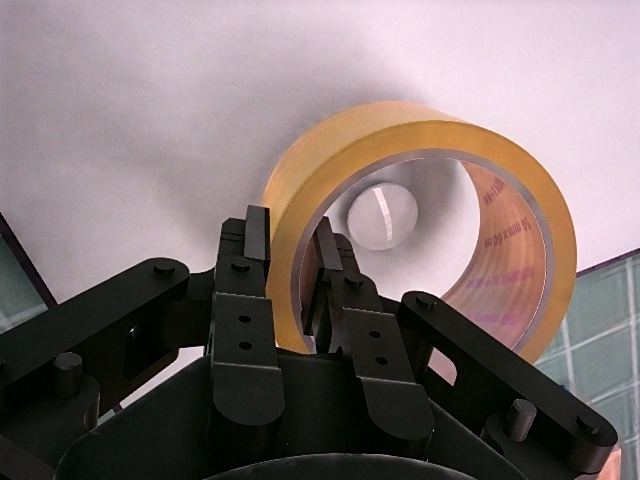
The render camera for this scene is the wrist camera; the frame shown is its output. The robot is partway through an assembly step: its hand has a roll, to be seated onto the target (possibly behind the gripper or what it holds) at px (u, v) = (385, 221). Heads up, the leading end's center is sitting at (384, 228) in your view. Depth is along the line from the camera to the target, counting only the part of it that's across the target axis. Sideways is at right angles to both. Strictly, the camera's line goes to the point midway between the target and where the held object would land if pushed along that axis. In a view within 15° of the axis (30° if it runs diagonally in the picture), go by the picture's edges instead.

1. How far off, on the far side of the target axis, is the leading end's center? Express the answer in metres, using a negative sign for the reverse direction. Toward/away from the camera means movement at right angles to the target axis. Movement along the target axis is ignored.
-0.0051
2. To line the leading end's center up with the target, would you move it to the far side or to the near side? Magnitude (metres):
far side, 0.0051 m
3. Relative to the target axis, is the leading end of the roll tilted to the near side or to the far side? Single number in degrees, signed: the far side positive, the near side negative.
12.5
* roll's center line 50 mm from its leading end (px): (419, 275)
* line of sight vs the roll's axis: 21.0°
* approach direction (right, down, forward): [-0.24, -0.46, 0.85]
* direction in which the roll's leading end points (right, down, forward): [-0.12, -0.30, 0.95]
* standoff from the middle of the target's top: 0.0113 m
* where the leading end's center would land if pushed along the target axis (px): (374, 215)
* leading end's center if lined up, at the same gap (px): (395, 234)
